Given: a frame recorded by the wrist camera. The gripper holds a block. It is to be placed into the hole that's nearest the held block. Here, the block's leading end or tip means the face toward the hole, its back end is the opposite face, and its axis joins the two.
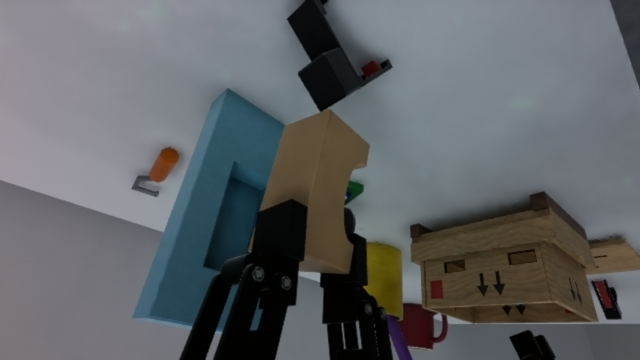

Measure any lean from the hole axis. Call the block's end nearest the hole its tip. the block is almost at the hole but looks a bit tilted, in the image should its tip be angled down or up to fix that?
its tip should be angled down.

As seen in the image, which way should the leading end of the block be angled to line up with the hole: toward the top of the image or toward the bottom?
bottom

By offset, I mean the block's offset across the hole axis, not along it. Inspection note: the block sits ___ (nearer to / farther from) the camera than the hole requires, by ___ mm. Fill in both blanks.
Nearer to, 1.6 mm

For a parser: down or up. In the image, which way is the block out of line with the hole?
up

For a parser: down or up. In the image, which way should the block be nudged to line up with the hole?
down
